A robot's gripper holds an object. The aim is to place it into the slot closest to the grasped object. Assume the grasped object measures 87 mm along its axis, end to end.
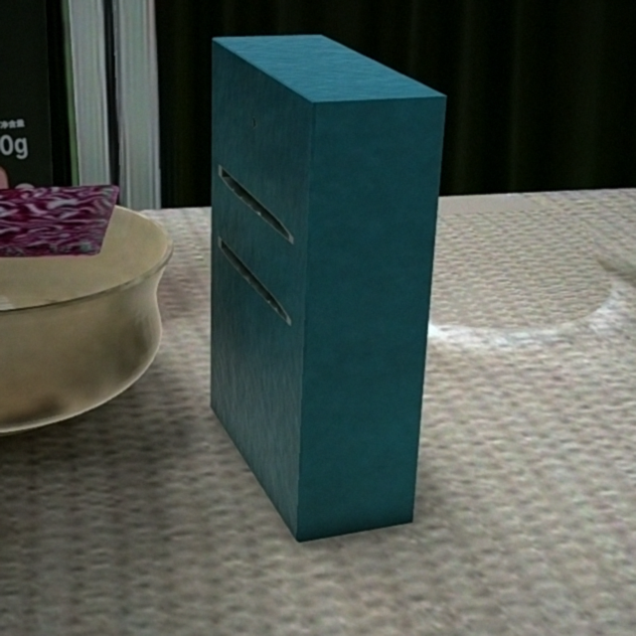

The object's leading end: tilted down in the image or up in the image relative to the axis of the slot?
down
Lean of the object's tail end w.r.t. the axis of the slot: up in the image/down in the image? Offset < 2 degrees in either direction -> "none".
up
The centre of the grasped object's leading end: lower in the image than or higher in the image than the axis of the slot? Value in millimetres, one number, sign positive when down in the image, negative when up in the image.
+1.0
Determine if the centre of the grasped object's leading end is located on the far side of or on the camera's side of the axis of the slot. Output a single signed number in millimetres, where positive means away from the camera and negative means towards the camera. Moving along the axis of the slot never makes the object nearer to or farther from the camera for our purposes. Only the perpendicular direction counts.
-2.2
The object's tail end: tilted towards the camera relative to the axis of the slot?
no
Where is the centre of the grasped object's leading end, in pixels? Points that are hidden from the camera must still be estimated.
[110, 217]
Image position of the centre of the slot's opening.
[252, 203]
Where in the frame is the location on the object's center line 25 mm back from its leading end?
[13, 218]
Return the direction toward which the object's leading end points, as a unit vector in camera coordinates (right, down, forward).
[1.00, -0.01, 0.06]
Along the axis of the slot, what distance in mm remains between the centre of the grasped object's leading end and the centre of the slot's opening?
39.8 mm
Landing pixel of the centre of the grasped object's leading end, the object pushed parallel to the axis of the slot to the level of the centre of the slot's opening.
[255, 206]
